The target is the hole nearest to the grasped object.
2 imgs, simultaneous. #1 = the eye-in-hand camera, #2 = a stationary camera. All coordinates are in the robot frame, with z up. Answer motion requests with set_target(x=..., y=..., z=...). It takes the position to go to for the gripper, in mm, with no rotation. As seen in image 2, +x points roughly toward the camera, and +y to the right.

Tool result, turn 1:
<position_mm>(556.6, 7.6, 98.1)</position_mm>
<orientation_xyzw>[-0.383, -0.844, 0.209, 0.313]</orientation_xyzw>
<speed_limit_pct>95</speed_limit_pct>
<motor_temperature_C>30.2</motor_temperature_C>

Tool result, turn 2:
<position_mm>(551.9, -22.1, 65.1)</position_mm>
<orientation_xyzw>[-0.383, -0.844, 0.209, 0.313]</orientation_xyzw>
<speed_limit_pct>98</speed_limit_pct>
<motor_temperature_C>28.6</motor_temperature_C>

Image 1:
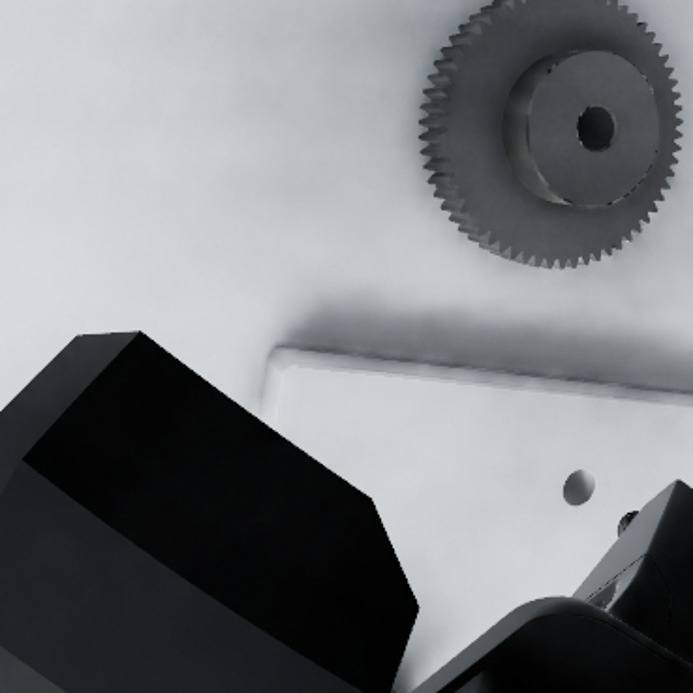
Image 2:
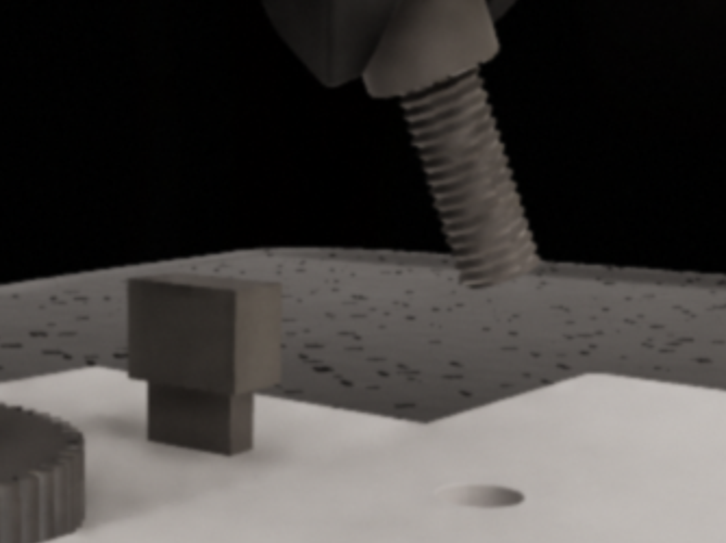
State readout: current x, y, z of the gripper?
(551.9, -22.1, 65.1)

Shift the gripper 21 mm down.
set_target(x=551.9, y=-22.1, z=44.1)

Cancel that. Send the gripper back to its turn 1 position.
set_target(x=556.6, y=7.6, z=98.1)

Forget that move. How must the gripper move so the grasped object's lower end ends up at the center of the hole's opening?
set_target(x=550.6, y=-23.0, z=42.0)
